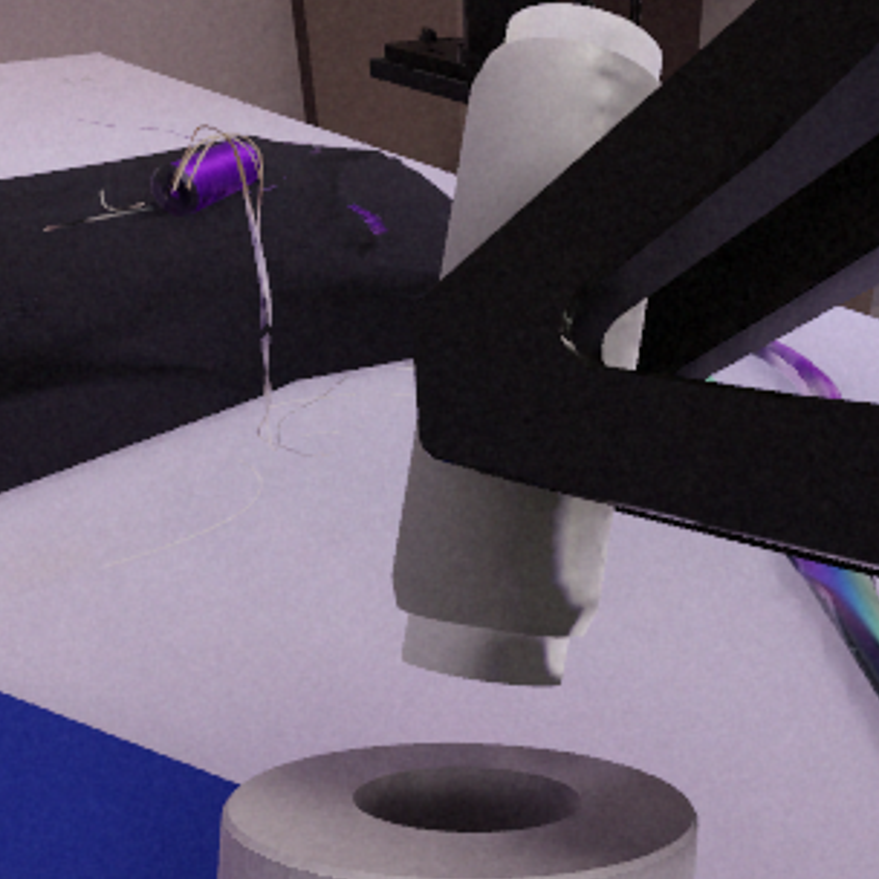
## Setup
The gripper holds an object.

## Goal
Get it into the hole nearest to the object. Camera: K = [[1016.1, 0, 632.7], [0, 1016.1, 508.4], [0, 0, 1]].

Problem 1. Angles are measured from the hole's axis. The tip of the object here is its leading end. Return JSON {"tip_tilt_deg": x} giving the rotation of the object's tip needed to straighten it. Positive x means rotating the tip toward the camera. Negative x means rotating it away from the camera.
{"tip_tilt_deg": -2}

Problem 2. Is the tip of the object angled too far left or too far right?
Too far left

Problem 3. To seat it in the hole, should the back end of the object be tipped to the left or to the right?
left

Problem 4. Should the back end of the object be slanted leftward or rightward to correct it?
It should be slanted leftward.
